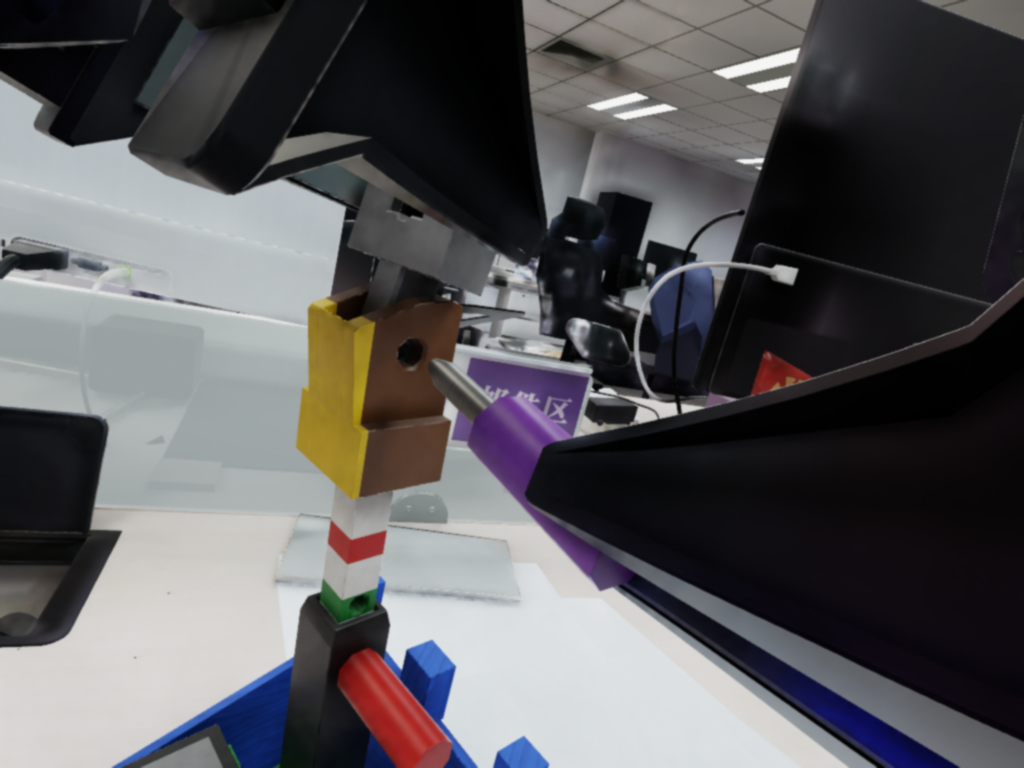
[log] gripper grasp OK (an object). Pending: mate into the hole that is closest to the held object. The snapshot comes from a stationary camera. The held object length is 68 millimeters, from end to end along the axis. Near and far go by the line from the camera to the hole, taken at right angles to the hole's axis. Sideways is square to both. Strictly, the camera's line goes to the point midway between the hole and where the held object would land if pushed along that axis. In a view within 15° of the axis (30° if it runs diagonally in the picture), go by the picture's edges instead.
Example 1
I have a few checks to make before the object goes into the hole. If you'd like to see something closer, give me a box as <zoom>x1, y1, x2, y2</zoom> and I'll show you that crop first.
<zoom>340, 290, 540, 490</zoom>
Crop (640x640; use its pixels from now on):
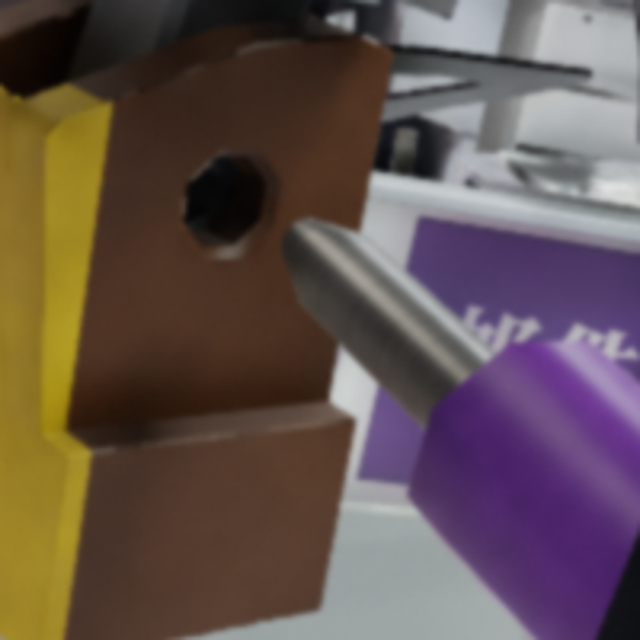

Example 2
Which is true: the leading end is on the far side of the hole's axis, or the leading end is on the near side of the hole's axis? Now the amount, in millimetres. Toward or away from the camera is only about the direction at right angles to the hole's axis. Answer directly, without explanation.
Near side, 0.7 mm

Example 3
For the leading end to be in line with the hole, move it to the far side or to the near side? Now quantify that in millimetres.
Far side, 0.7 mm

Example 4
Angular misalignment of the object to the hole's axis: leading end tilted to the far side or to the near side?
Far side

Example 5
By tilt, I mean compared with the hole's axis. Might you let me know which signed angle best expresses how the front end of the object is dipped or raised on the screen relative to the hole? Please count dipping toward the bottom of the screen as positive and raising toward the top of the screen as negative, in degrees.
-9.8°

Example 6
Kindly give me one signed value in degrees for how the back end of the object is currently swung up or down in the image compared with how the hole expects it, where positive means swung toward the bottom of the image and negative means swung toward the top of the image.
+9.8°
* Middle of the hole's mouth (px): x=230, y=204
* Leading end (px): x=301, y=239
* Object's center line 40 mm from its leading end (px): x=604, y=528
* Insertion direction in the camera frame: [-0.68, -0.34, 0.65]
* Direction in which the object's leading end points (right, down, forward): [-0.55, -0.46, 0.70]
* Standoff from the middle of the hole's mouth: 10.1 mm
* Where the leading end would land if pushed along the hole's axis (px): x=225, y=199
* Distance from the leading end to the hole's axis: 0.7 mm
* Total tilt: 10.7°
